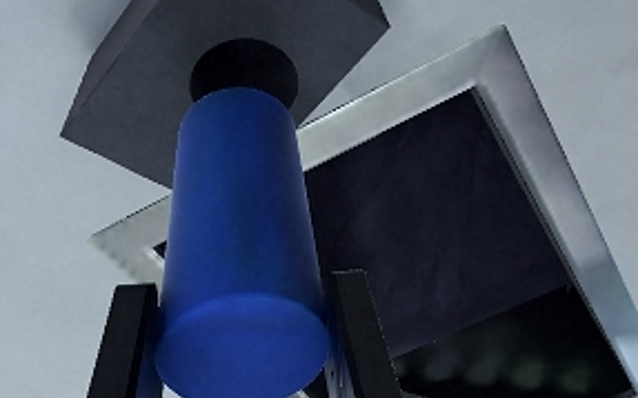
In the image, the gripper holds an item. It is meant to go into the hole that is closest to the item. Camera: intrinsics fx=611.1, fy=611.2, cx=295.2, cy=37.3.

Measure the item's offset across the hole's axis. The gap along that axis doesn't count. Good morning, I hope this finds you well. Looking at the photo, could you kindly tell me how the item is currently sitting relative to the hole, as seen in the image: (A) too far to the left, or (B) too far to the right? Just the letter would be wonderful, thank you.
A
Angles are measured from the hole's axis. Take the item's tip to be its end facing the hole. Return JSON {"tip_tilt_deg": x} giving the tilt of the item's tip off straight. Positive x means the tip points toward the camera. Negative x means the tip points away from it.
{"tip_tilt_deg": -1.9}
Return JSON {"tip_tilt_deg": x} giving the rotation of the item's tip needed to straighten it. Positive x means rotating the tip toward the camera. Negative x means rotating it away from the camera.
{"tip_tilt_deg": 1.9}
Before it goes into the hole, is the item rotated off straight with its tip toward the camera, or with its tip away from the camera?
It's rotated with its tip away from the camera.
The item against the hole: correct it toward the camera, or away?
toward the camera
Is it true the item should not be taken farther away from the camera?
Yes
